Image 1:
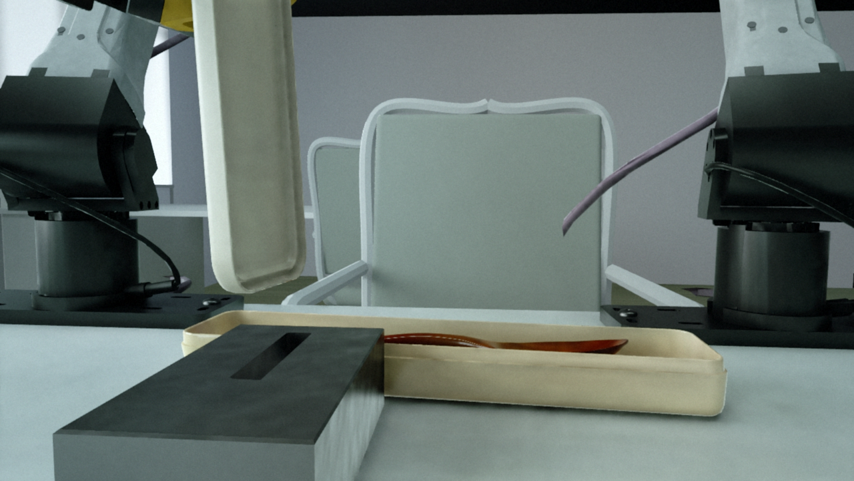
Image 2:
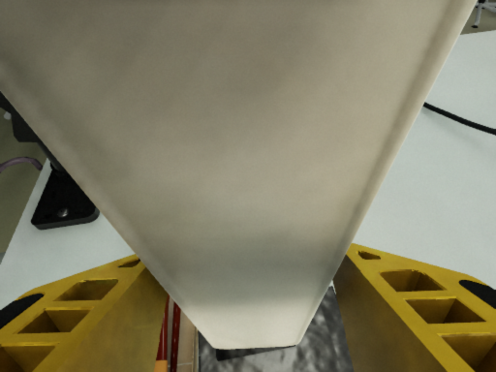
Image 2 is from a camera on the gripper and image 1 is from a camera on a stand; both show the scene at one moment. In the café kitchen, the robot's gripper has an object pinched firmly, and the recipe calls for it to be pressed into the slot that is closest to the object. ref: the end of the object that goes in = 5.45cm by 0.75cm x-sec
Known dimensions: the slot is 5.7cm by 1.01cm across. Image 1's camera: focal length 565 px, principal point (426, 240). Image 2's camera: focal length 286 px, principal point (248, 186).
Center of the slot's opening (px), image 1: (276, 352)
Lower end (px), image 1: (267, 285)
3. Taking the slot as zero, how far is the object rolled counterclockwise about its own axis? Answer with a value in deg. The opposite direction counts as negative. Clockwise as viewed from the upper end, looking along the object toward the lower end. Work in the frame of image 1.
-7
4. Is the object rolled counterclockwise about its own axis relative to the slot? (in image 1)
No
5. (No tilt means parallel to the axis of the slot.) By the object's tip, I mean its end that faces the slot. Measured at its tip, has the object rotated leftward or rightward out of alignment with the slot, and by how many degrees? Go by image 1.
Rightward, 3°
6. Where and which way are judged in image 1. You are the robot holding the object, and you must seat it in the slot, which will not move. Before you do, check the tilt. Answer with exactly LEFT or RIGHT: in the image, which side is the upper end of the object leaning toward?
LEFT
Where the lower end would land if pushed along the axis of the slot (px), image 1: (268, 352)
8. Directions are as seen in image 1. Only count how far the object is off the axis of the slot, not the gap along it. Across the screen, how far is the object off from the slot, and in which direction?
2.7 mm to the left
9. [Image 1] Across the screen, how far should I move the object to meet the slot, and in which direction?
2.7 mm to the right
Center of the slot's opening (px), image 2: (255, 345)
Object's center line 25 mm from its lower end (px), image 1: (262, 213)
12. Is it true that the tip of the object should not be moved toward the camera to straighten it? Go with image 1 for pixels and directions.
Yes
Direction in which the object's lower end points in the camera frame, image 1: [0.05, 1.00, 0.07]
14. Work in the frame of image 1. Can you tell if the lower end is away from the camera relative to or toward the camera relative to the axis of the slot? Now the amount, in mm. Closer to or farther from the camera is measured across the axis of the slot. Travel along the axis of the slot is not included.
0.9 mm away
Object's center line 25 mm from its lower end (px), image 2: (254, 333)
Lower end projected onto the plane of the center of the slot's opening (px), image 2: (256, 350)
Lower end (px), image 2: (255, 341)
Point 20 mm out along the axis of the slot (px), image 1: (275, 295)
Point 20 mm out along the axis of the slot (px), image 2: (255, 338)
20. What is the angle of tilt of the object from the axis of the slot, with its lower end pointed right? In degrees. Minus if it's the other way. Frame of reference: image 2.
0
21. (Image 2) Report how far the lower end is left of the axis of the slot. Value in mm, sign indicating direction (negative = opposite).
-0.5
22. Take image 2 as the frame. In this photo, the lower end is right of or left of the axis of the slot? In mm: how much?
0.5 mm right
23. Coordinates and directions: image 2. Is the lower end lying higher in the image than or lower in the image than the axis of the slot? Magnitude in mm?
2.8 mm lower
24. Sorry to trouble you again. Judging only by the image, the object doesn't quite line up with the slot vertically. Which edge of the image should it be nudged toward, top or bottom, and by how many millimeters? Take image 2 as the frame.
Top, 2.8 mm
